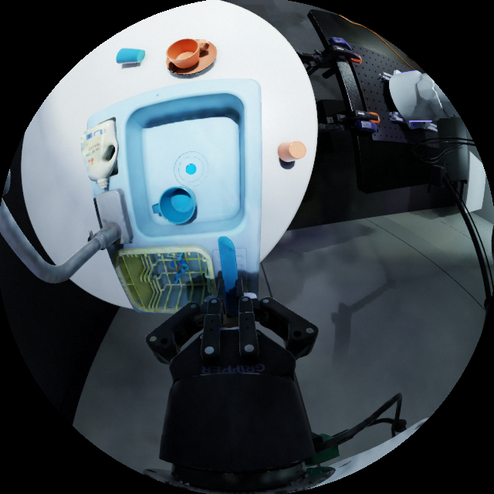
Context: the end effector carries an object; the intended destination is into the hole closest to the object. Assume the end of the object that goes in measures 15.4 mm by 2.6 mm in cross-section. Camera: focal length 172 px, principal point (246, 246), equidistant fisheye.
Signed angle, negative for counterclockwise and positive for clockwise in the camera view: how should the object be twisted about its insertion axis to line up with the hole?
-17°

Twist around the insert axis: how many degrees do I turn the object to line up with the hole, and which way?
17°, counterclockwise

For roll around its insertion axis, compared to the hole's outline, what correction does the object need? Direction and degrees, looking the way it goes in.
Counterclockwise 17°

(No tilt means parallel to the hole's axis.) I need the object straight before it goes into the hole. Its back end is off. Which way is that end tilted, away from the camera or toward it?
Away from the camera.

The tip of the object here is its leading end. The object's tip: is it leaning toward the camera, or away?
toward

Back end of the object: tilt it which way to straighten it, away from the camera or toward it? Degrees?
Toward the camera, 9°

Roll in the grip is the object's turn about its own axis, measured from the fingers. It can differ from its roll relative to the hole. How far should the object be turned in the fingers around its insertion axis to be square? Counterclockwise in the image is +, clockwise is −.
17°

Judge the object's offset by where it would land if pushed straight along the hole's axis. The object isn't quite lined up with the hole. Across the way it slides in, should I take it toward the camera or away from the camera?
away
